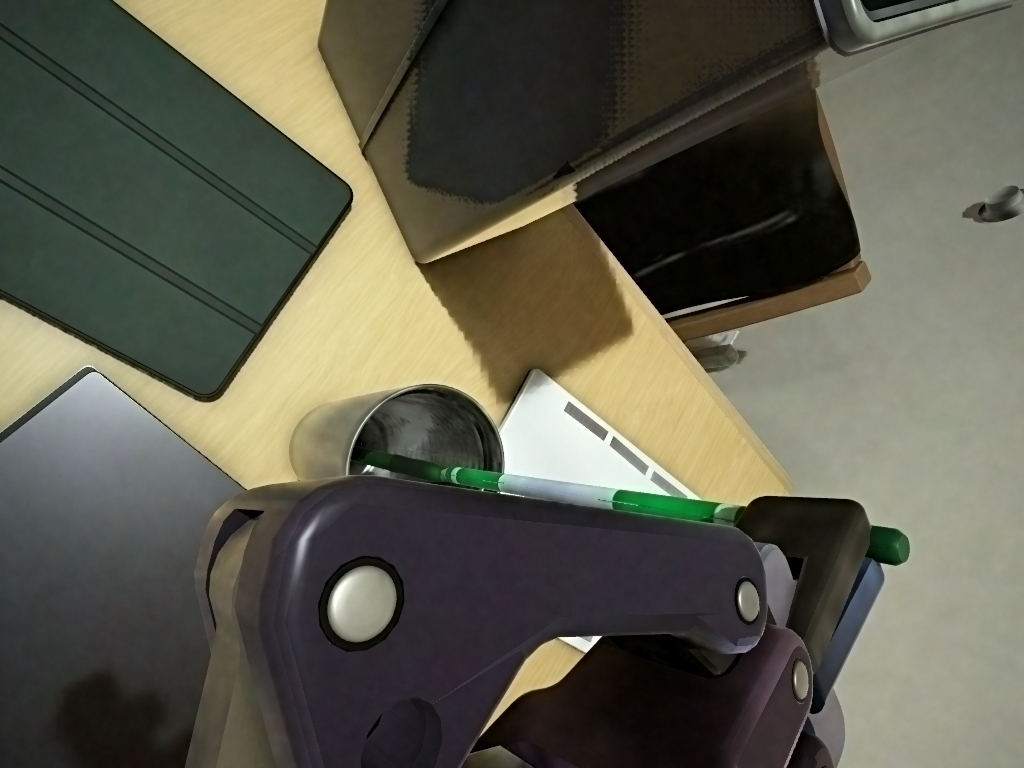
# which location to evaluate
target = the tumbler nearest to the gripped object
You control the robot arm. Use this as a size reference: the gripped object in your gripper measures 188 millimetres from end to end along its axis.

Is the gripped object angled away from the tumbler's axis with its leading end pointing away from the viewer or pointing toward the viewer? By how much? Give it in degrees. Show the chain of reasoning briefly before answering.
If it were straight, the gripped object would be seen about 24° from end-on
It's seen about 26° from end-on
Its back end leans 26 - 24 = 2° away from the viewer, so its leading end points toward the viewer
Final answer: toward, 2°
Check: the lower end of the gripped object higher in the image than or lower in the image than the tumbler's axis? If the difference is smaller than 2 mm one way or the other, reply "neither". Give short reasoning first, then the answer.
Leading end at [440, 472], tumbler at [431, 469]
Gap along the axis ≈ 2.2 mm
Pushed straight in, it lands at [438, 472]
Its miss has a component of 1.3 px toward the bottom of the picture
Scale that way ≈ 2.17 px/mm
Offset = 1.3 / 2.17 = 0.6 mm
Final answer: neither
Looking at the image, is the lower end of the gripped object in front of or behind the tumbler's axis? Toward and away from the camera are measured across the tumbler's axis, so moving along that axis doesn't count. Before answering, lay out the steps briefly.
Leading end at [440, 472], tumbler at [431, 469]
Gap along the axis ≈ 2.2 mm
Pushed straight in, it lands at [438, 472]
Its miss has a component of 7.8 px away from the viewer
Scale that way ≈ 1.96 px/mm
Offset = 7.8 / 1.96 = 4.0 mm
Final answer: behind
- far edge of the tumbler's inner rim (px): [500, 485]
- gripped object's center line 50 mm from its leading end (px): [497, 481]
